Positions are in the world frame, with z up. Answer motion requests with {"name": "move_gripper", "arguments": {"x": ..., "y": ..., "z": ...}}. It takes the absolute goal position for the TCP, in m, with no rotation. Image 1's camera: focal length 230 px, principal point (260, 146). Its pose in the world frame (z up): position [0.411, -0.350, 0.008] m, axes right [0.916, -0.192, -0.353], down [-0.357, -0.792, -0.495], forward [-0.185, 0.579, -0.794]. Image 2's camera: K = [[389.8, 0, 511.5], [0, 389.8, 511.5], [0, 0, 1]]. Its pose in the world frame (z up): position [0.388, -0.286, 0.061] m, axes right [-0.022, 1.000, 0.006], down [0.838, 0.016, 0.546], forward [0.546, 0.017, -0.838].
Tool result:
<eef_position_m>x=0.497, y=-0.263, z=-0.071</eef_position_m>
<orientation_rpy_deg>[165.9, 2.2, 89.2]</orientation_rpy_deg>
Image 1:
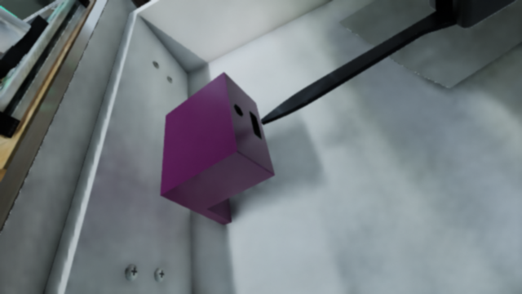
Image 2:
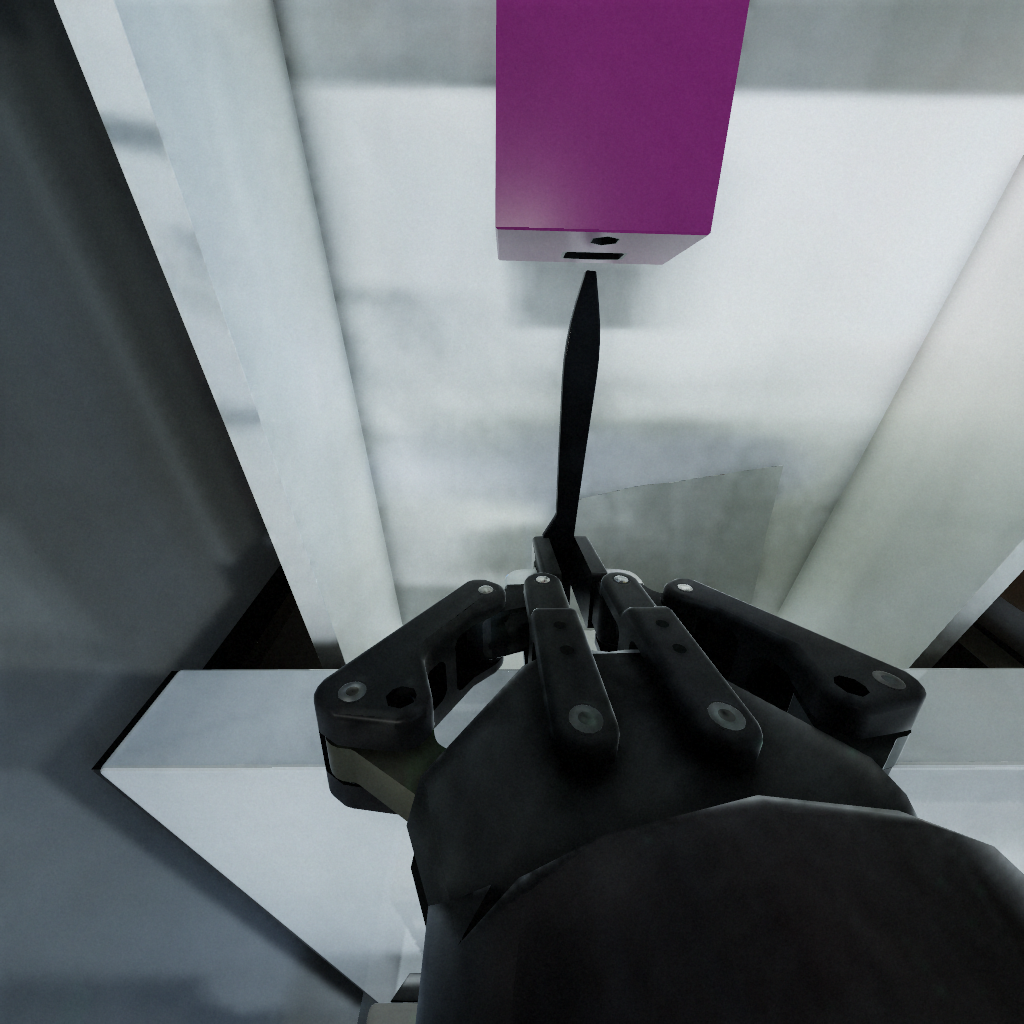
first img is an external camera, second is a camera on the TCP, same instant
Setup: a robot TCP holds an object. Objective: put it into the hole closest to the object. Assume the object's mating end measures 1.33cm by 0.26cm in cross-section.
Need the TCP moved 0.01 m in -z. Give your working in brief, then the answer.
Now at x=0.497, y=-0.263, z=-0.071
Move by x=0.000, y=0.000, z=-0.010
x: 0.497 + 0.000 = 0.497
y: -0.263 + 0.000 = -0.263
z: -0.071 - 0.010 = -0.081
Answer: {"name": "move_gripper", "arguments": {"x": 0.497, "y": -0.263, "z": -0.081}}
